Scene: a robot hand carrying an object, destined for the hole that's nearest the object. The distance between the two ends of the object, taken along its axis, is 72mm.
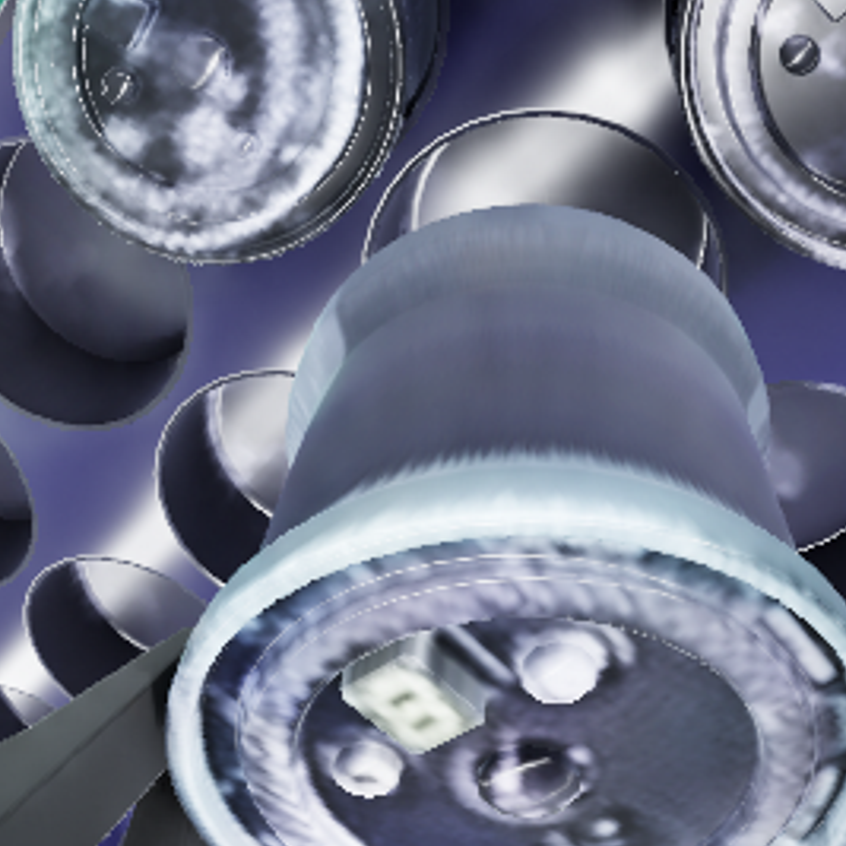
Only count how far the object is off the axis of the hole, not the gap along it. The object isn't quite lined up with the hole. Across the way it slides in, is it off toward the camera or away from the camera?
toward
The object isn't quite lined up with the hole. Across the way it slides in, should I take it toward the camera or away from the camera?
away
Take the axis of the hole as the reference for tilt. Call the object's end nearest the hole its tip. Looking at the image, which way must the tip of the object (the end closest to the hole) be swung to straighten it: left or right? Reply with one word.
right
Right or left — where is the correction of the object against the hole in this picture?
Left
